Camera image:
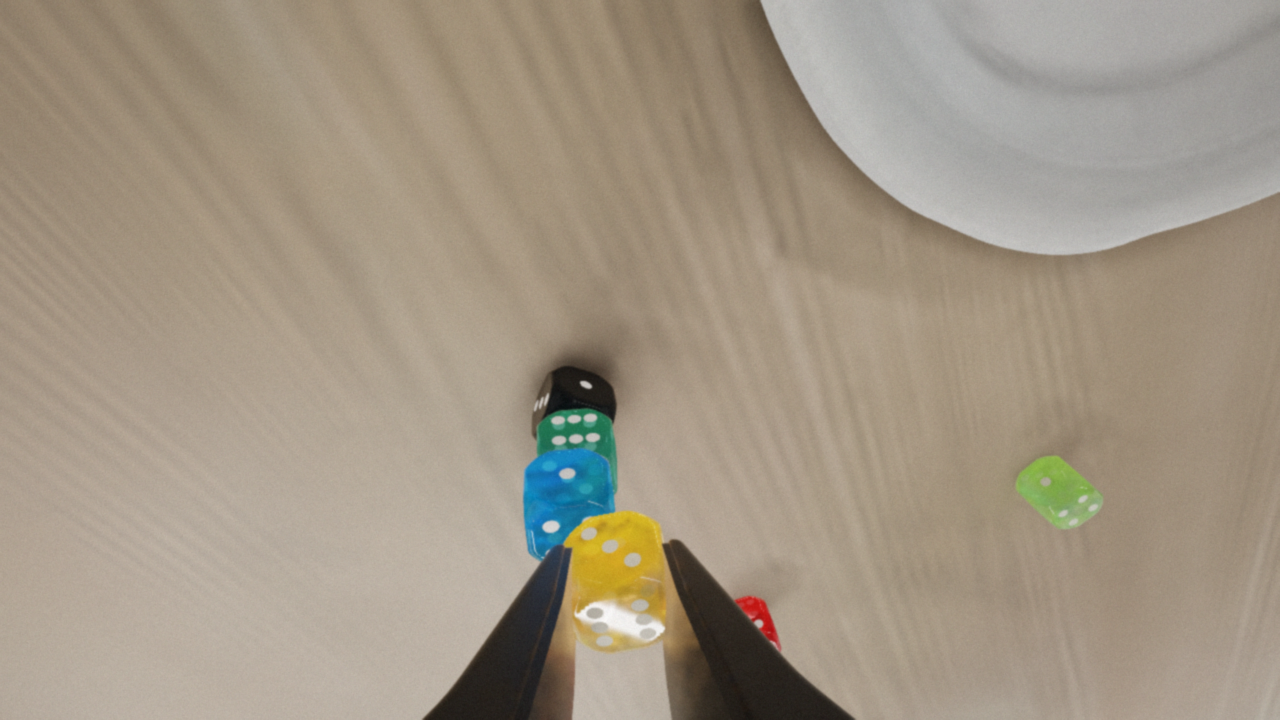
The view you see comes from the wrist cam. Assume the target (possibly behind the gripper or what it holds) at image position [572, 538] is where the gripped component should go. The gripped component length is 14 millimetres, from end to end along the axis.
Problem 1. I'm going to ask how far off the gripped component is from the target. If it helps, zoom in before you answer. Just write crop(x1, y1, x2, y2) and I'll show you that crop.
crop(460, 390, 750, 680)
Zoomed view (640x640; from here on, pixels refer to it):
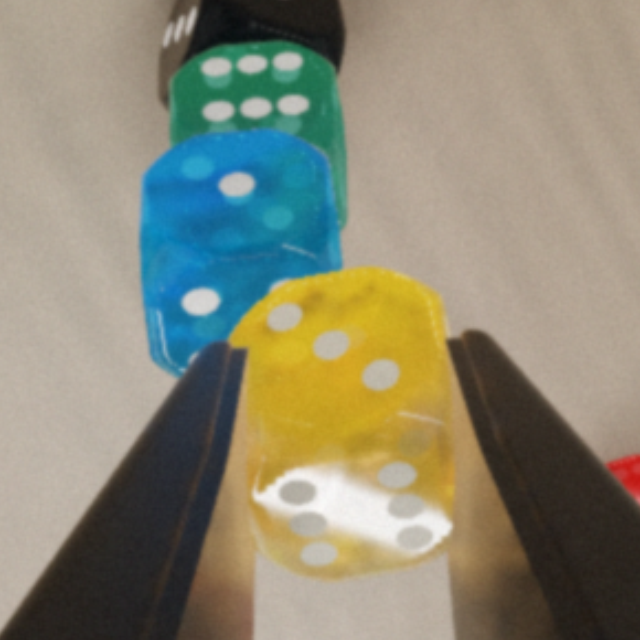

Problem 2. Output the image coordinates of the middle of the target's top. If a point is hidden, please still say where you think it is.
(247, 328)

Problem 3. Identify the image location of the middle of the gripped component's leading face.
(349, 336)

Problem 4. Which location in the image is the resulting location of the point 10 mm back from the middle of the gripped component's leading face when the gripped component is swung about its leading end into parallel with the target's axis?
(368, 458)

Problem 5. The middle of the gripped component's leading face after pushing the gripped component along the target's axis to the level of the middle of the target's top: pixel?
(346, 312)
